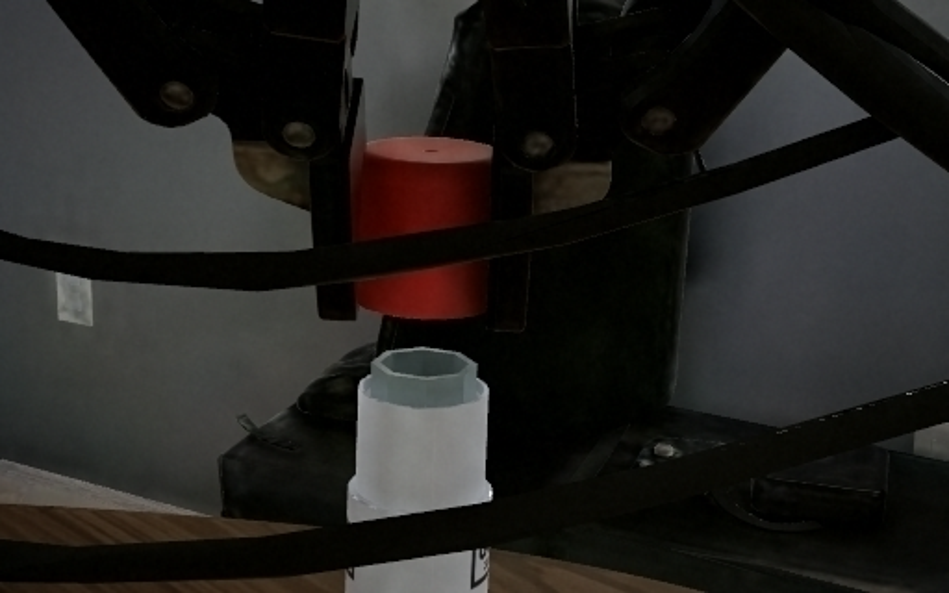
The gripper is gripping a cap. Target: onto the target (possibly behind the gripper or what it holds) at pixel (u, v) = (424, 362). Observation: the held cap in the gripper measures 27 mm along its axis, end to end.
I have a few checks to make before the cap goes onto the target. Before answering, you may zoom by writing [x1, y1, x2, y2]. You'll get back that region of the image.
[200, 70, 620, 490]
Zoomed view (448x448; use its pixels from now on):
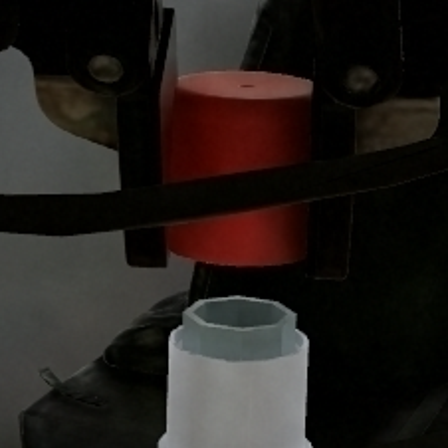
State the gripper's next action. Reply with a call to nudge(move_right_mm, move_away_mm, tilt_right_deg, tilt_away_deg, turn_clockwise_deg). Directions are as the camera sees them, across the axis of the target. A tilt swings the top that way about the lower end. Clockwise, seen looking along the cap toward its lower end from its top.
nudge(0.2, 2.7, 0, 0, 0)
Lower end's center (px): (241, 243)
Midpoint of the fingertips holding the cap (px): (241, 230)
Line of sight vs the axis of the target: 72.1°
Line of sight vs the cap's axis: 73.9°
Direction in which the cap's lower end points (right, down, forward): [-0.04, 0.96, 0.28]
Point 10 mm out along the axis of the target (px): (242, 255)
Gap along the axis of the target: 12.9 mm
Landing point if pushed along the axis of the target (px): (238, 317)
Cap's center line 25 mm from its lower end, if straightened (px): (246, 93)
